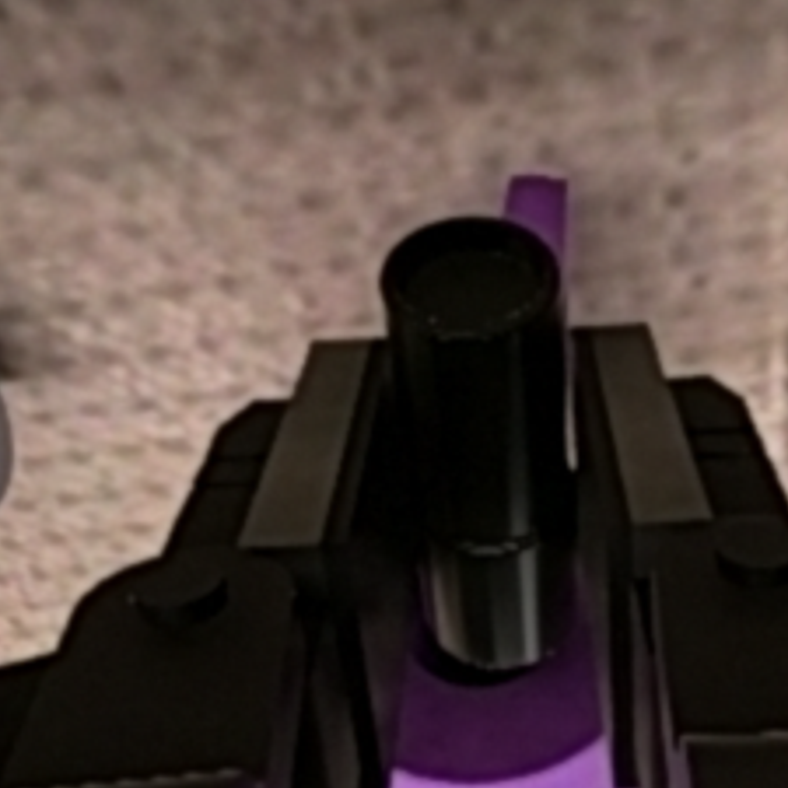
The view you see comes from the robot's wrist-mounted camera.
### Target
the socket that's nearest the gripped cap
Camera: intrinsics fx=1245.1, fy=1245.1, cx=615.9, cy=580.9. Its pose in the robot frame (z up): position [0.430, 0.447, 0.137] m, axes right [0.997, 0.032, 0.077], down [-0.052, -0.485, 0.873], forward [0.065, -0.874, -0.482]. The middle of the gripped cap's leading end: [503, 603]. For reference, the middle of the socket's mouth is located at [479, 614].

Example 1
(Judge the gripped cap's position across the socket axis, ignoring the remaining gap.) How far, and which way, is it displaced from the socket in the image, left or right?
2.5 mm right
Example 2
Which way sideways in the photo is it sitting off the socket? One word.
right
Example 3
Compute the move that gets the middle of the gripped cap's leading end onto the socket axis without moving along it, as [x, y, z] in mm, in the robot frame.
[-2.5, 0.0, 0.3]
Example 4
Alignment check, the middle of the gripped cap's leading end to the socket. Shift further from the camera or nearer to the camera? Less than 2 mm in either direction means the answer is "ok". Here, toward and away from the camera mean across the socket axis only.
ok
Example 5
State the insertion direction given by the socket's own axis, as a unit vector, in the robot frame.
[0.00, -1.00, 0.00]
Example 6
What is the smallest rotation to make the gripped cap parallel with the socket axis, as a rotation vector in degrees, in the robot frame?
[6, 0, 0]
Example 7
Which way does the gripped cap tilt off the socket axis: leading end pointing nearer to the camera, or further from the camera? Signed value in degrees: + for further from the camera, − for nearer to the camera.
-6
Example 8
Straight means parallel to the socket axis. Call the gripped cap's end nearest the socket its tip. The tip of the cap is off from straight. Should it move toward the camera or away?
away
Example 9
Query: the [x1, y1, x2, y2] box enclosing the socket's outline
[399, 545, 559, 687]
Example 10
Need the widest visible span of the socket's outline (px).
161 px
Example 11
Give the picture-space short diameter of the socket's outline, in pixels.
141 px
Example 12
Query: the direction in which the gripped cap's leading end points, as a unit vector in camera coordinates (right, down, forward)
[-0.02, 0.58, 0.82]
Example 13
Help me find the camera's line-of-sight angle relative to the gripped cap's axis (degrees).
34°
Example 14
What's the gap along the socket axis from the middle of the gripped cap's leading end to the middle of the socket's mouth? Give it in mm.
1.5 mm
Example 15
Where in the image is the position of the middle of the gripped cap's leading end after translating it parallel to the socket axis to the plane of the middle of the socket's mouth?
[504, 610]
